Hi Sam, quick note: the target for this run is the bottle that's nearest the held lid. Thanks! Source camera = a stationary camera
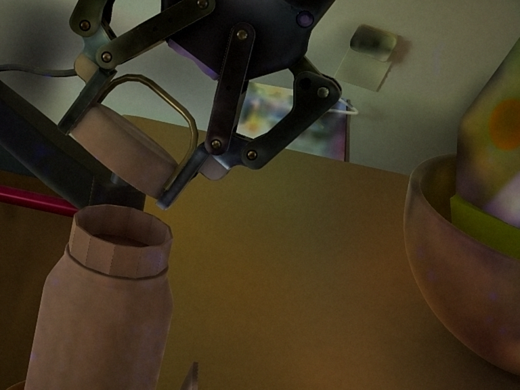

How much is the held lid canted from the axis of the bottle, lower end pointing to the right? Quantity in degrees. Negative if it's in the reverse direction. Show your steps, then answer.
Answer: Lower end at (115, 164)
30 mm back along its center line: (150, 118)
If it were straight, that would be at (125, 110)
The difference has a component of 25.9 px to the right
At about 1.96 px/mm, that's 25.9 / 1.96 = 13.2 mm
Its top leans asin(13.2 / 30) = 26° that way, so its lower end points to the left
Final answer: -26
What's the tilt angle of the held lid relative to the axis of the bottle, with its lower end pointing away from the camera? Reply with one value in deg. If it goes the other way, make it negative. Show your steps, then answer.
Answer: If it were straight, the held lid would be seen about 69° from end-on
It's seen about 83° from end-on
Its top leans 83 - 69 = 14° further from the camera, so its lower end points nearer to the camera
Final answer: -14
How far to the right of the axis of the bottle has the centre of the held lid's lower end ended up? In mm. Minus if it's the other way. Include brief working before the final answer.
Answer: Lower end at (115, 164), bottle at (123, 225)
Gap along the axis ≈ 34.2 mm
Pushed straight on, it lands at (103, 224)
Its miss has a component of 20.5 px to the left
Scale that way ≈ 1.91 px/mm
Offset = 20.5 / 1.91 = 10.7 mm
Final answer: -10.7
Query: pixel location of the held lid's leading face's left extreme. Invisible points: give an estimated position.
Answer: (68, 129)
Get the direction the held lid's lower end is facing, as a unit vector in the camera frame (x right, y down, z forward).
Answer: [-0.62, 0.78, 0.09]
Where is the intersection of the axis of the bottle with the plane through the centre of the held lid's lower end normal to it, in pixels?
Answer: (135, 166)
